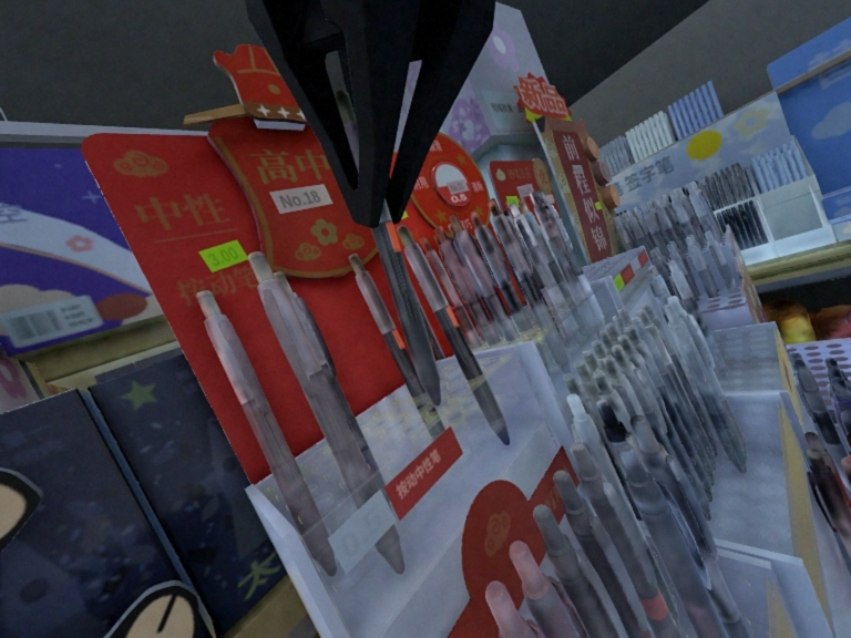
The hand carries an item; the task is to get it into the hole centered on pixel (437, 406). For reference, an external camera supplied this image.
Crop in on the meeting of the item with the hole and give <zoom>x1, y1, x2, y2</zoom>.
<zoom>390, 300, 510, 420</zoom>
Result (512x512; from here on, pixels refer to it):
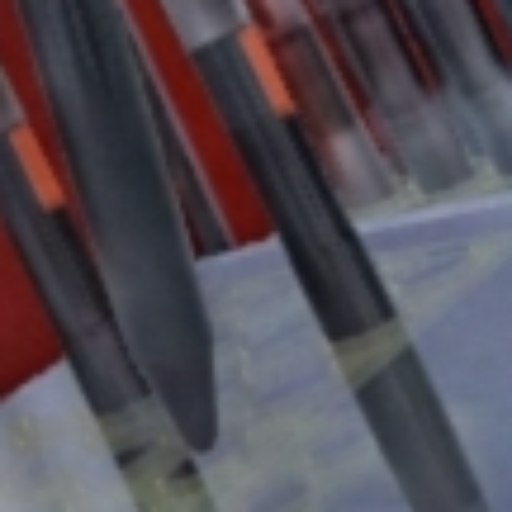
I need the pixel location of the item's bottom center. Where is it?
[204, 448]
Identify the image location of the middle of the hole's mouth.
[202, 453]
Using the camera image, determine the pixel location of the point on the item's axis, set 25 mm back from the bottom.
[143, 251]
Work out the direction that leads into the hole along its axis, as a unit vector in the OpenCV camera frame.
[0.41, 0.91, 0.07]
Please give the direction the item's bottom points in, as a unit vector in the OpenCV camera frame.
[0.29, 0.94, 0.18]
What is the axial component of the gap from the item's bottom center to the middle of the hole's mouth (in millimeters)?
2.6
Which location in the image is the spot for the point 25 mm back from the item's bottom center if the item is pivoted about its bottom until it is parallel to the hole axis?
[117, 254]
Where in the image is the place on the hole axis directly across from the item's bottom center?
[193, 434]
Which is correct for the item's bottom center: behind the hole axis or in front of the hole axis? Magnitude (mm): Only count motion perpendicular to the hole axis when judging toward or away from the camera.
6.1 mm in front
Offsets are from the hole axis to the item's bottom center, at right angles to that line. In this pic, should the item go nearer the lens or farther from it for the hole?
Farther
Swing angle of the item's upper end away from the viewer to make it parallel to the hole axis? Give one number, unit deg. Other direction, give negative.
+7
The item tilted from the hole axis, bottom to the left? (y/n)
yes
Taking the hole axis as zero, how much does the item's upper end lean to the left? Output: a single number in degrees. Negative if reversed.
-6
